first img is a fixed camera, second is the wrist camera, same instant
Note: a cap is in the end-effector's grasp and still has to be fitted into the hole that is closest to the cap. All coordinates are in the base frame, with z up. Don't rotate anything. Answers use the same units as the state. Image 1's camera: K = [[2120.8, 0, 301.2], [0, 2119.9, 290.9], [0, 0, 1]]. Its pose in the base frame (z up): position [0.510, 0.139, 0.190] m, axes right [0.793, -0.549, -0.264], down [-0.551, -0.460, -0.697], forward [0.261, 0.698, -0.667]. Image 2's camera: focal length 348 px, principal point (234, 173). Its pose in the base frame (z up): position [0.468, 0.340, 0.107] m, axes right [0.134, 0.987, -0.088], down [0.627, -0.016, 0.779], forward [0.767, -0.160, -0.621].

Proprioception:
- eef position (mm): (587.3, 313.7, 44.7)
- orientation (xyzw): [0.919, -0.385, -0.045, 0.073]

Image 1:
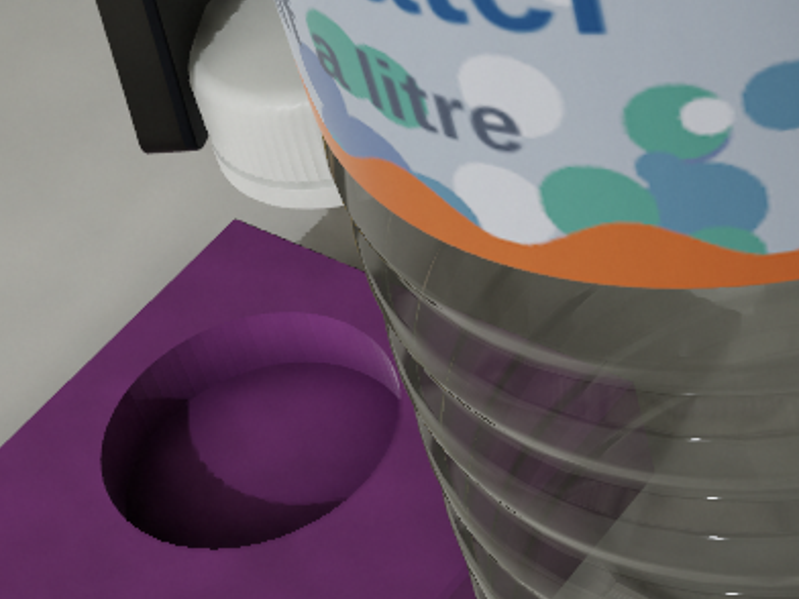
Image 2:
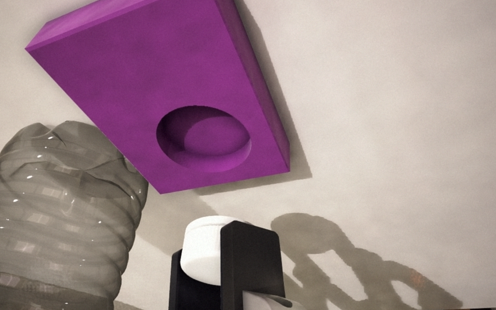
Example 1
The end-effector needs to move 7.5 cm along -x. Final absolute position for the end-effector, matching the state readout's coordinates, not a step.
(512.3, 313.7, 44.7)

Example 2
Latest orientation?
[0.919, -0.385, -0.045, 0.073]
